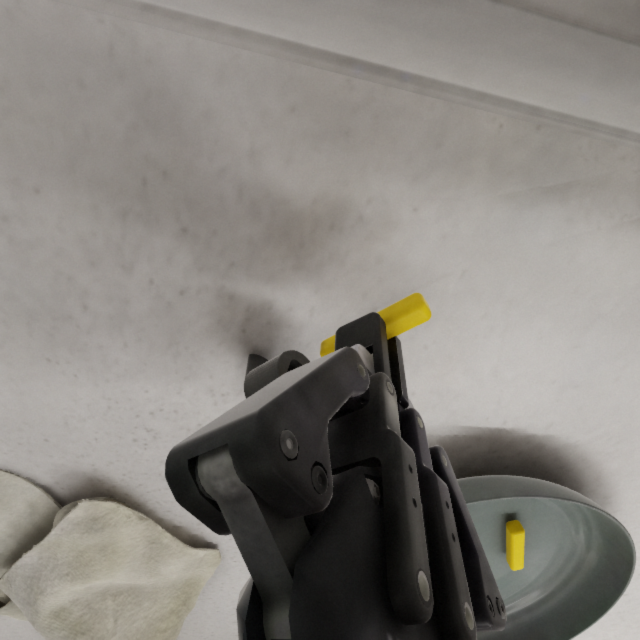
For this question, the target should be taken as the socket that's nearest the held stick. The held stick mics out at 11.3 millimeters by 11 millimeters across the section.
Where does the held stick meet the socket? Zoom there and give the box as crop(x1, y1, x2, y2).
crop(270, 270, 450, 450)
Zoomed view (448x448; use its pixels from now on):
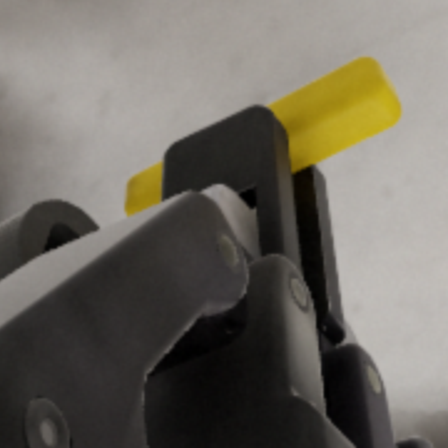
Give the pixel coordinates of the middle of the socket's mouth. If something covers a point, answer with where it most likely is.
(70, 260)
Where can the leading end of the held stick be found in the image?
(135, 213)
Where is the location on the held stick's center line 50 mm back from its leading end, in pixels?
(376, 91)
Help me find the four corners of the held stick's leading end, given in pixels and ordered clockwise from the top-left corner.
(120, 178), (150, 212), (150, 248), (118, 214)
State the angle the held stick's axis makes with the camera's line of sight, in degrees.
67 degrees
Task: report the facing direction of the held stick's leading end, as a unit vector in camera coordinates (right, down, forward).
[-0.82, 0.45, 0.36]
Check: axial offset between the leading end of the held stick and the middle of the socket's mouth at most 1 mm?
no
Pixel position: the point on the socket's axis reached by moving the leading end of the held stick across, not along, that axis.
(134, 229)
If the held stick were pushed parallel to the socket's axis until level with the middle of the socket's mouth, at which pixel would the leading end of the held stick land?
(72, 244)
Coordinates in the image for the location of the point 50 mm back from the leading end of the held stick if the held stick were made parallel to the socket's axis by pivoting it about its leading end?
(358, 100)
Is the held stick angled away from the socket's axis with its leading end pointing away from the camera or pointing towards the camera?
towards
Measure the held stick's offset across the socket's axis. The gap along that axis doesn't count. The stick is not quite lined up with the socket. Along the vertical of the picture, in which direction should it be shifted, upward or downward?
Downward
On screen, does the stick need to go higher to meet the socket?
No
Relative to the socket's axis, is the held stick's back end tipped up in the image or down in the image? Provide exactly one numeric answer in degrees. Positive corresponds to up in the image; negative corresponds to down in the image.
0
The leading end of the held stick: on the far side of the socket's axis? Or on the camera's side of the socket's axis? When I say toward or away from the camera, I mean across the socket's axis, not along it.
far side
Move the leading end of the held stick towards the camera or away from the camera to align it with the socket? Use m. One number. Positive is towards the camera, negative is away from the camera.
+0.0025
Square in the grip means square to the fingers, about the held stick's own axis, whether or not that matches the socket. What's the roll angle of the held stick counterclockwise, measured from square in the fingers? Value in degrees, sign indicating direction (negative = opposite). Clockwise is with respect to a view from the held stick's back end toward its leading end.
-3
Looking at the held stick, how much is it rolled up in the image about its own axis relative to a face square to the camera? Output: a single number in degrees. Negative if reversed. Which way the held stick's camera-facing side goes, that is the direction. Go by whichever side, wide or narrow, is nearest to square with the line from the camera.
-35
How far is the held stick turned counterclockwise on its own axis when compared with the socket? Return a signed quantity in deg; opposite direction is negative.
0
